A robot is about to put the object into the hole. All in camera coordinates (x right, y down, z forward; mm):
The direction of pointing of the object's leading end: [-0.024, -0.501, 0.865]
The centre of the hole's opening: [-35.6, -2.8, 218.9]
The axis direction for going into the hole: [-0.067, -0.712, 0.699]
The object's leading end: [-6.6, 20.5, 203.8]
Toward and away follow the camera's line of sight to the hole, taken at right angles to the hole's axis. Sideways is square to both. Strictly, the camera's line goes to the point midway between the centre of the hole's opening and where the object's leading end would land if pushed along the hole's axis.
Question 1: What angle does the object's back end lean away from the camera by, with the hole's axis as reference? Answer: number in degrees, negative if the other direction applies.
-15

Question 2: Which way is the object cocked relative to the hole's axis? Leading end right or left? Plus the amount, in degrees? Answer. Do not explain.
right, 3°

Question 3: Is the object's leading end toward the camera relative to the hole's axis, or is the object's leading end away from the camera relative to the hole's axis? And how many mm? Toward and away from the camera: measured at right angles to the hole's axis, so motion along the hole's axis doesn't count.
away, 3.5 mm

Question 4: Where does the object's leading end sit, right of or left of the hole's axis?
right
